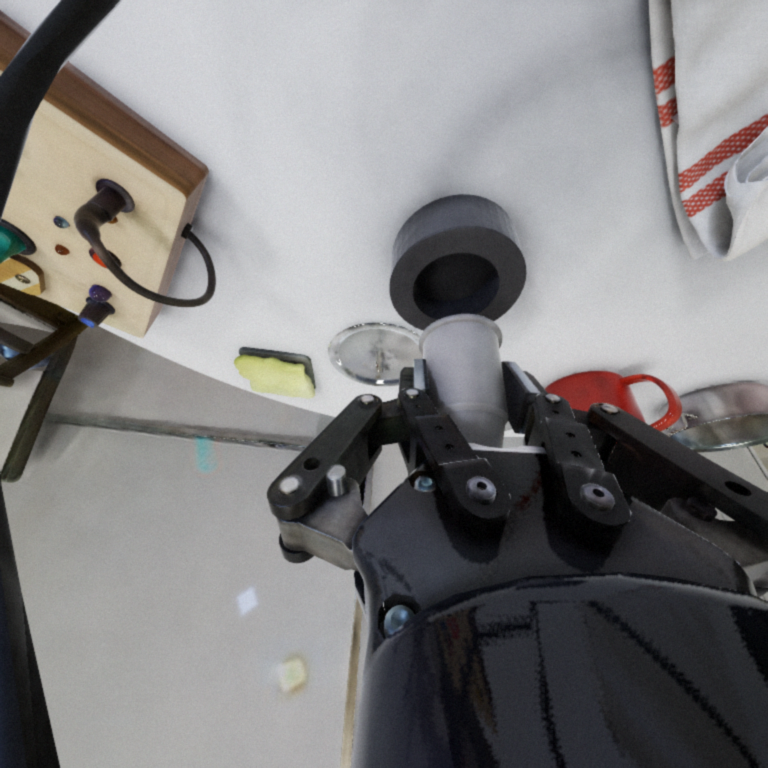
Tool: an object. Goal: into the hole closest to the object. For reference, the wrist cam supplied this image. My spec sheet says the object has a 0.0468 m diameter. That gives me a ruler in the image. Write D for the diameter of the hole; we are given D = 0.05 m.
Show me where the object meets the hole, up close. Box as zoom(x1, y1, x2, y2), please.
zoom(330, 230, 640, 540)
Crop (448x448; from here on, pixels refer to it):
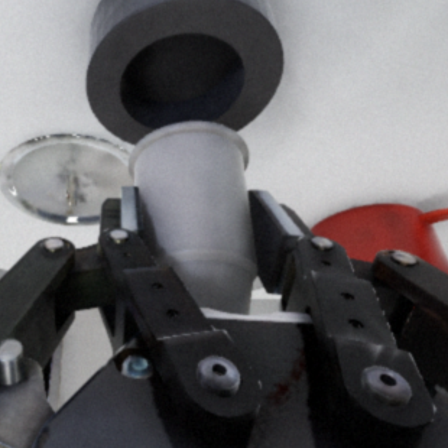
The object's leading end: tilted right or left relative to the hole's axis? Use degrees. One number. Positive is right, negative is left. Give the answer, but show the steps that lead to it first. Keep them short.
Leading end at (186,160)
50 mm back along its center line: (196,274)
If it were straight, that would be at (197,273)
The difference has a component of 1.3 px left
At about 3.04 px/mm, that's 1.3 / 3.04 = 0.4 mm
Its back end leans asin(0.4 / 50) = 0° that way
So: 0
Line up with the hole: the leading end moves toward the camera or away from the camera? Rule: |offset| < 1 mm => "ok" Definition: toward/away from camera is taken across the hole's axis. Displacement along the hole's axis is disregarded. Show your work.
Leading end at (186,160), hole at (180,88)
Gap along the axis ≈ 27.8 mm
Pushed straight in, it lands at (181,111)
Its miss has a component of 23.3 px away from the camera
Scale that way ≈ 1.79 px/mm
Offset = 23.3 / 1.79 = 13.0 mm
So: Toward
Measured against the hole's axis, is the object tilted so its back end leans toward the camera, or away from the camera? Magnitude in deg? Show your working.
If it were straight, the object would be seen about 50° from end-on
It's seen about 51° from end-on
Its back end leans 51 - 50 = 1° away from the camera, so its leading end points toward the camera
So: 1 deg away
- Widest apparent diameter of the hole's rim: 127 px
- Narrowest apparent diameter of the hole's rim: 95 px
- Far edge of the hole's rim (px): (184,130)
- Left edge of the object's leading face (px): (129,167)
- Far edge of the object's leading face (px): (189,193)
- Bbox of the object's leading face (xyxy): [128, 118, 247, 193]
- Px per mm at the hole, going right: 2.5
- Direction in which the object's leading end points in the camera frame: [0.07, -0.85, 0.52]
